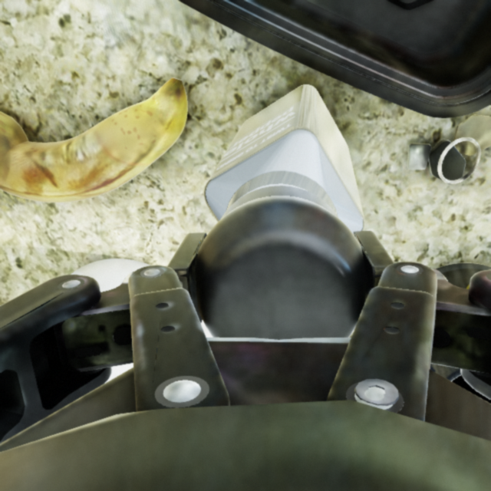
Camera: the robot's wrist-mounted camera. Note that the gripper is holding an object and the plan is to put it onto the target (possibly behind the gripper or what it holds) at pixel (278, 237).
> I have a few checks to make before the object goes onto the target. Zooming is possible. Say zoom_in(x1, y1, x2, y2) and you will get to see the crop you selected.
zoom_in(150, 150, 390, 390)
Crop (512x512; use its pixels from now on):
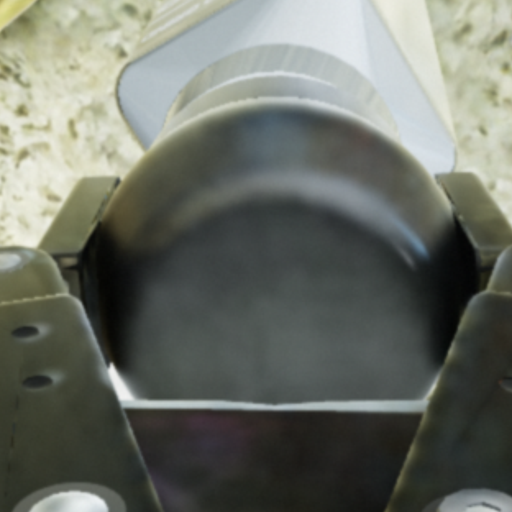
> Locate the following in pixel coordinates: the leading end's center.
(275, 211)
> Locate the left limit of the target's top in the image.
(153, 168)
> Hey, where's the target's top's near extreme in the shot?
(292, 70)
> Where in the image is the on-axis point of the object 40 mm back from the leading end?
(277, 329)
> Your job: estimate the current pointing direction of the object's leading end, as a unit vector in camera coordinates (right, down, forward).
[0.06, -0.38, 0.92]
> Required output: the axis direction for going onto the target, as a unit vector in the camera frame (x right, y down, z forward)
[0.13, -0.46, 0.88]
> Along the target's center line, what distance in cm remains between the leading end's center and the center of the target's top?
0.57 cm
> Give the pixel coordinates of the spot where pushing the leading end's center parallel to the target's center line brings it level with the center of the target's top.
(278, 195)
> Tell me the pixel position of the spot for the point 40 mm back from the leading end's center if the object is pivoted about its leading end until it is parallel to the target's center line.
(254, 353)
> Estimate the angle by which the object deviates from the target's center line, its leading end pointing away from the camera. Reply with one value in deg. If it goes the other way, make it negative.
6
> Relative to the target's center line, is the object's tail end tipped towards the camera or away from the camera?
towards
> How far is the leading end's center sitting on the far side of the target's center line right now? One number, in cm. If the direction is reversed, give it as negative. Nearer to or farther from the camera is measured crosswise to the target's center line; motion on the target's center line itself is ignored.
0.17
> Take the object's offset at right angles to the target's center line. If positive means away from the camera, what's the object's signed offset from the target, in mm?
+1.7 mm
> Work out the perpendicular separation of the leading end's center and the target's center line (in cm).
0.18 cm
